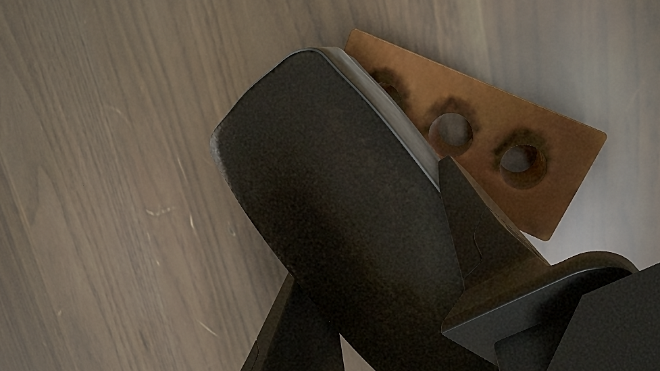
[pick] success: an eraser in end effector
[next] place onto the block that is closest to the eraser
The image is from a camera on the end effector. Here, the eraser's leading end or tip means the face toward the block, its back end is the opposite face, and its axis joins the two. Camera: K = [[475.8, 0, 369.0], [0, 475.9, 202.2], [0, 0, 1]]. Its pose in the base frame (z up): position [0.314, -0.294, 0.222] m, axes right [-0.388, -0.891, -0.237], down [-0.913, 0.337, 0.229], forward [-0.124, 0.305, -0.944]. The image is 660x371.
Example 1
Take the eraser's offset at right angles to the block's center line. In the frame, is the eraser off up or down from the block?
down
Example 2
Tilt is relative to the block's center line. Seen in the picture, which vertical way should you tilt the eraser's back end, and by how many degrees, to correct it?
Up, 8°
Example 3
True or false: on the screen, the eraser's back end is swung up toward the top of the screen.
False
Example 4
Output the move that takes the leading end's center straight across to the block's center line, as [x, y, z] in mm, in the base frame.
[15.0, -26.7, 0.0]
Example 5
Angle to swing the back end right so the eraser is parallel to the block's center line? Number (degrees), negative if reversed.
5
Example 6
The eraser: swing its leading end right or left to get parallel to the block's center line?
left
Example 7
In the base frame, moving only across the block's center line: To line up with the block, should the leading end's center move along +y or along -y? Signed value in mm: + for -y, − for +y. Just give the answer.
26.7
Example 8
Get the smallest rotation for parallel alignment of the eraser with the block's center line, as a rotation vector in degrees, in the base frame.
[8, 5, 0]
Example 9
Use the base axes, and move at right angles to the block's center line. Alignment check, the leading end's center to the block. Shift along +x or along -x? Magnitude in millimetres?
15.0 mm +x
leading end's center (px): (389, 210)
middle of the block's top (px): (450, 135)
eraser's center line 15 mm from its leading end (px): (375, 227)
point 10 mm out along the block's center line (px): (448, 138)
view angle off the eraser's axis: 28°
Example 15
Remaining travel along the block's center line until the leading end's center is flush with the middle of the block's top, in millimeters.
Hard to tell from nearly end-on: roughly 10 to 29 mm. A look from the side would help.
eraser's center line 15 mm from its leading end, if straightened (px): (379, 221)
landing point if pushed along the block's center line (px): (400, 196)
